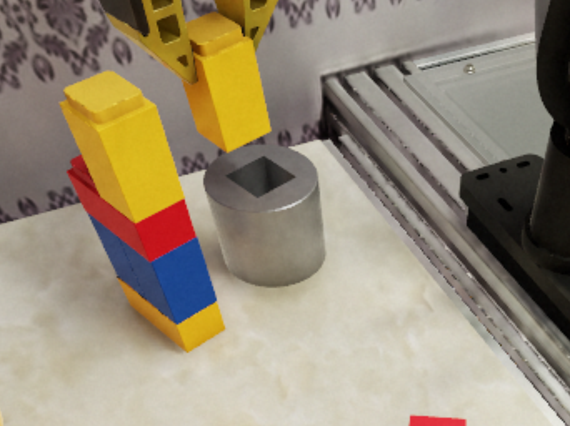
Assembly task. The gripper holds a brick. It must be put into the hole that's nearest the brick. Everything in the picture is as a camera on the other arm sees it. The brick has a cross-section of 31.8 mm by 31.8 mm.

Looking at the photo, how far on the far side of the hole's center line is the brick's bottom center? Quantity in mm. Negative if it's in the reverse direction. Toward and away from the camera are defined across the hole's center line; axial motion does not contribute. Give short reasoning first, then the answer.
Bottom at (234, 131), hole at (260, 176)
Gap along the axis ≈ 25.4 mm
Pushed straight in, it lands at (245, 181)
Its miss has a component of 3.4 px closer to the camera
Scale that way ≈ 0.94 px/mm
Offset = 3.4 / 0.94 = 3.6 mm
Answer: -3.6
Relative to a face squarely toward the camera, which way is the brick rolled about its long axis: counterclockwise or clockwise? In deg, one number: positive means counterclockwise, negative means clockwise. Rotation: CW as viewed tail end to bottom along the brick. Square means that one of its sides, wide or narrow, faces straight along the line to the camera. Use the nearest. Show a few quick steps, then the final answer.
Across its bottom, its midline runs from (212, 142) to (256, 121)
Square to the camera, that would run from (207, 136) to (260, 126)
So it's rolled about 26° counterclockwise
Answer: 26
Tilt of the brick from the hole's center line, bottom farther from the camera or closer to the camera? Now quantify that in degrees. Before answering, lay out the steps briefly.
If it were straight, the brick would be seen about 66° from end-on
It's seen about 68° from end-on
Its tail end leans 68 - 66 = 2° farther from the camera, so its bottom points closer to the camera
Answer: 2° closer
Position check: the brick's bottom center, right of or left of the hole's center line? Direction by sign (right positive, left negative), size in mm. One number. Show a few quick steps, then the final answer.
Bottom at (234, 131), hole at (260, 176)
Gap along the axis ≈ 25.4 mm
Pushed straight in, it lands at (245, 181)
Its miss has a component of 16.4 px left
Scale that way ≈ 1.58 px/mm
Offset = 16.4 / 1.58 = 10.4 mm
Answer: -10.4
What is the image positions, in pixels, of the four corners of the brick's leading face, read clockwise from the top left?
(197, 132), (241, 111), (271, 131), (227, 153)
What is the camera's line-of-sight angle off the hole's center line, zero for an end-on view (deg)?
63
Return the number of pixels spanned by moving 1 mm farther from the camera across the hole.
0.9
